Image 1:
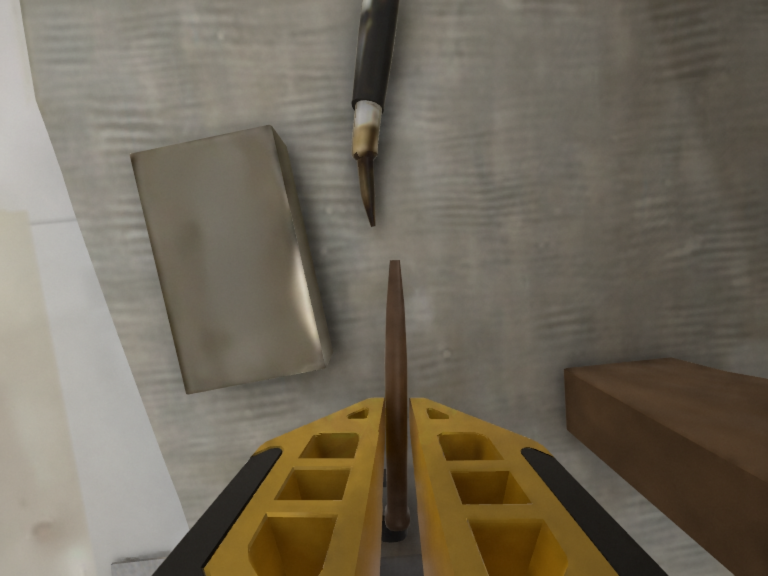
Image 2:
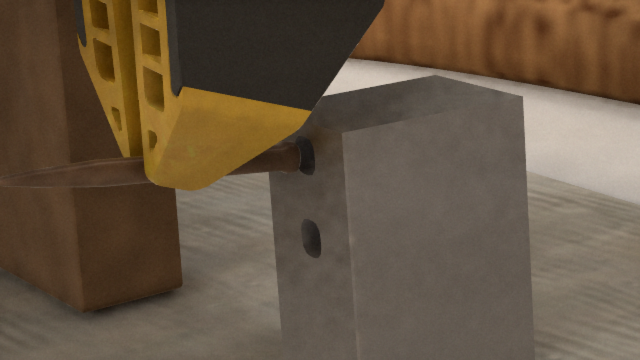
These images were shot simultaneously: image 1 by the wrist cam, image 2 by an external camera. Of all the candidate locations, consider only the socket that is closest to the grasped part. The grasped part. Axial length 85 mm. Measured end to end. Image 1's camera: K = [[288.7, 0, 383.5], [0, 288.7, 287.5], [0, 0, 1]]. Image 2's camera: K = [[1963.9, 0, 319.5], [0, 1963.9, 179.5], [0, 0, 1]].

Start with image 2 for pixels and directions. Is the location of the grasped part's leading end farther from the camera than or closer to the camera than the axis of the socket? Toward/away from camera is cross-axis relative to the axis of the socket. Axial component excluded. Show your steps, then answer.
Image 2: leading end at (295, 156), socket at (305, 155)
Image 1: leading end at (397, 521), socket at (391, 527)
Let g be the gap along the axis, d the offset away from image 2's camera, and s the offset downward in image 2
s ≈ -0.3 mm
In image 2 it looks 2.6 mm out along the axis: 0.89 g + 0.46 d = 2.6
In image 1 it looks 1.8 mm across the axis (right is positive): 0.95 d - 0.31 s = 1.8
Solving: g = 2.0 mm, d = 1.8 mm
Answer: farther

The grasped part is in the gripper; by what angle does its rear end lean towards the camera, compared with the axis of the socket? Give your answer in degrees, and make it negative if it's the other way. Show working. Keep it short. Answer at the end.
If it were straight, the grasped part would be seen about 63° from end-on
It's seen about 62° from end-on
Its rear end leans 63 - 62 = 1° closer to the camera, so its leading end points farther from the camera
Answer: +1

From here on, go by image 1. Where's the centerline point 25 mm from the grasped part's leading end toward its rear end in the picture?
(396, 453)

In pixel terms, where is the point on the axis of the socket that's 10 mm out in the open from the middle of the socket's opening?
(391, 498)

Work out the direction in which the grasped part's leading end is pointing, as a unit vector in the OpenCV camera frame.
[0.02, 0.98, 0.18]

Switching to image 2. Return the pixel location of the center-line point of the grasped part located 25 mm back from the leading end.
(208, 163)

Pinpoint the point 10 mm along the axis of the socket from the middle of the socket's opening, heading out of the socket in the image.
(271, 162)

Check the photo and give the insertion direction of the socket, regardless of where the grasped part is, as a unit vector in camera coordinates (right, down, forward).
[0.86, -0.18, 0.47]

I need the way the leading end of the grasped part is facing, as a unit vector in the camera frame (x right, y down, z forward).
[0.87, -0.08, 0.48]

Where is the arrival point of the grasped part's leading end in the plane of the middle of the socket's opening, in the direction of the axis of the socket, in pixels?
(301, 155)

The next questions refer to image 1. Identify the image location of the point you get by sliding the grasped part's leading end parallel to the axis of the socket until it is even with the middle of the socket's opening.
(397, 526)

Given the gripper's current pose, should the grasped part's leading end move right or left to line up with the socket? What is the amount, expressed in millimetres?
1.8 mm left

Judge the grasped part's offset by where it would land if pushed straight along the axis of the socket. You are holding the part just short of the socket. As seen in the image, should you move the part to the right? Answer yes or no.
No

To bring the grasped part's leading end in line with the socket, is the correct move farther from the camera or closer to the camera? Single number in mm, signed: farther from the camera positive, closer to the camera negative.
-0.3
